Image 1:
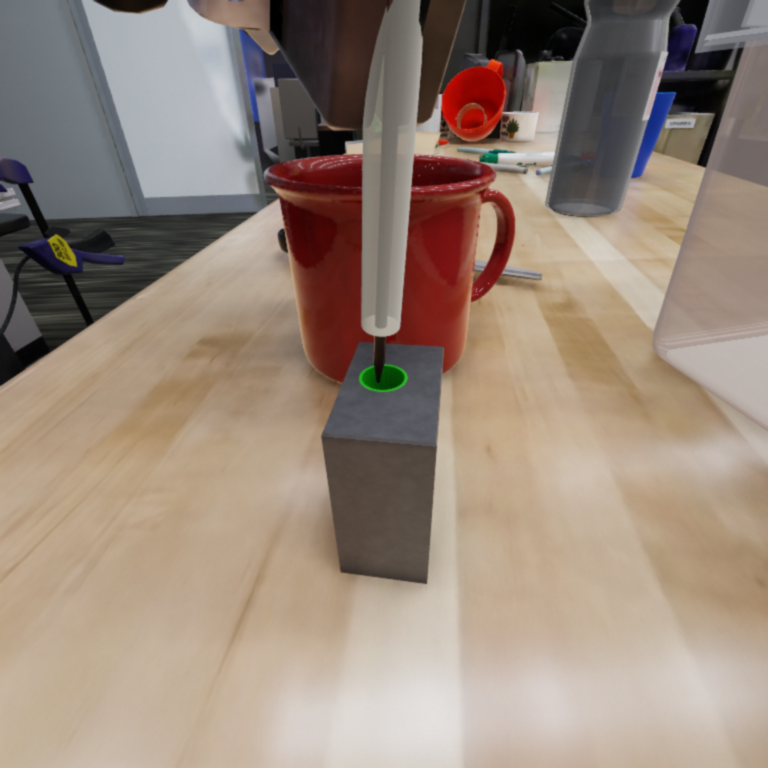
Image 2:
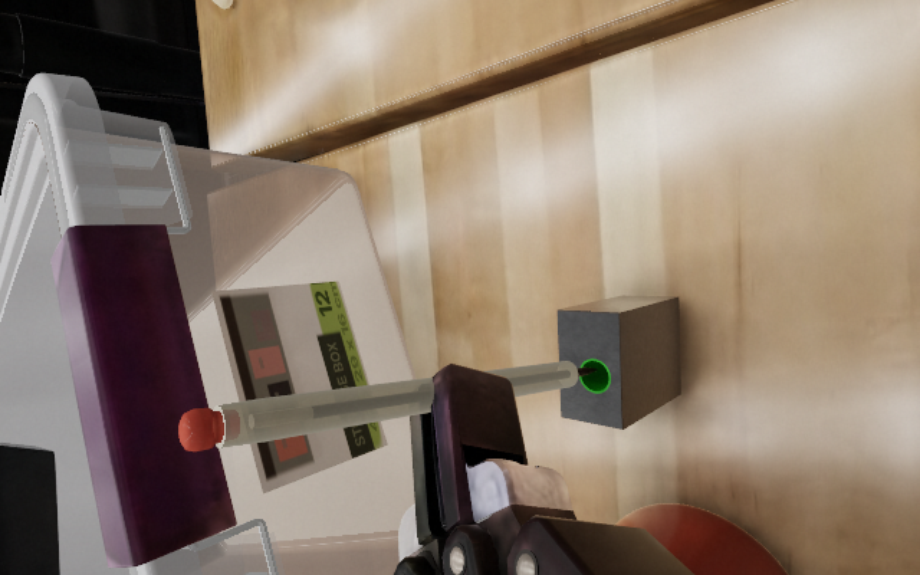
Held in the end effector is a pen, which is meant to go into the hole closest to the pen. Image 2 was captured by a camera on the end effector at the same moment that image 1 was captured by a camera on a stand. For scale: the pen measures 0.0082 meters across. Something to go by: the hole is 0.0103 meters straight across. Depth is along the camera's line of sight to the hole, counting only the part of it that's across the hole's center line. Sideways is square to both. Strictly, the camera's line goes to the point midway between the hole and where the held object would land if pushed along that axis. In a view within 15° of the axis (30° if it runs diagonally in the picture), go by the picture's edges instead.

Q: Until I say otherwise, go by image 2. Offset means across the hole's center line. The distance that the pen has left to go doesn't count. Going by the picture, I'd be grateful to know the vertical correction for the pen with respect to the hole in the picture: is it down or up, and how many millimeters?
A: Down, 1.7 mm
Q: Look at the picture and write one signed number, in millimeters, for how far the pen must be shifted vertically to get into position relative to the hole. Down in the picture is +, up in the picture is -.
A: +1.7 mm
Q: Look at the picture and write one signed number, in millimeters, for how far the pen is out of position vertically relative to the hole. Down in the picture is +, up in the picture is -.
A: -1.7 mm
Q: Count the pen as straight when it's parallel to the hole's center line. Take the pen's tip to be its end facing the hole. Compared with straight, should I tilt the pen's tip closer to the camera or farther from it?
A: Farther from the camera.
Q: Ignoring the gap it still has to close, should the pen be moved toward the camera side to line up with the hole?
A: No
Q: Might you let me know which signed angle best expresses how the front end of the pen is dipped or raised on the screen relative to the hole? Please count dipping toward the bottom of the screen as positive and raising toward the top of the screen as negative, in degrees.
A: +8°
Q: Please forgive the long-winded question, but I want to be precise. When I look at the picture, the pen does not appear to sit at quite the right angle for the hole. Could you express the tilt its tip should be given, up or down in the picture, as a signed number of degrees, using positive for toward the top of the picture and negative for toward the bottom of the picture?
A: +8°
